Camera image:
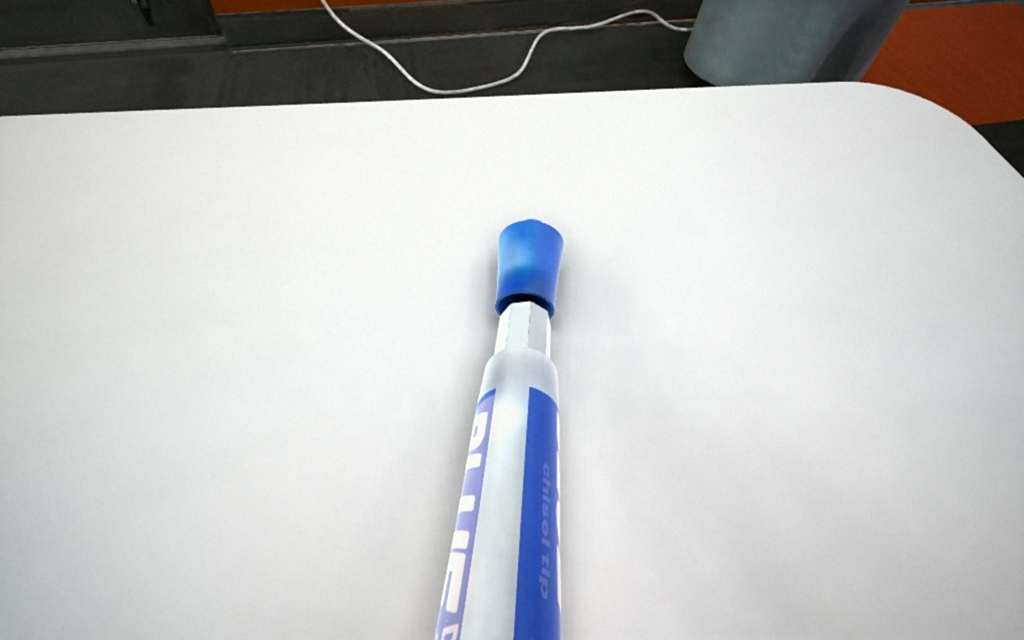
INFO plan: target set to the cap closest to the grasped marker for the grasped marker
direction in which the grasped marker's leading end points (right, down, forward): [0.08, -0.61, 0.79]

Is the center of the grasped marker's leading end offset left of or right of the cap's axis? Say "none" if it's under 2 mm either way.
none
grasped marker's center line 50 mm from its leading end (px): (509, 499)
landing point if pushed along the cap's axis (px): (527, 303)
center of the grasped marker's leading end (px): (525, 321)

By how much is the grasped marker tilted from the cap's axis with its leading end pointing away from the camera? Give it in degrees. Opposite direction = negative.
19.0

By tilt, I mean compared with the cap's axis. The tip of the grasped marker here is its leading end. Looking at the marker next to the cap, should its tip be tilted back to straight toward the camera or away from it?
Its tip should be tilted back toward the camera.

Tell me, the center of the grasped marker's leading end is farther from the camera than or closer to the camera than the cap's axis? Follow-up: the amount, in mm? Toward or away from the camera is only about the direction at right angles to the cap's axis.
closer, 3 mm

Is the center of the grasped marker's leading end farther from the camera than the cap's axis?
no
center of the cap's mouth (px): (524, 309)
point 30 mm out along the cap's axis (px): (514, 416)
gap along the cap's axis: 6 mm
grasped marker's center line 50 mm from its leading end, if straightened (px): (505, 533)
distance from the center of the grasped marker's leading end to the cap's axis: 3 mm
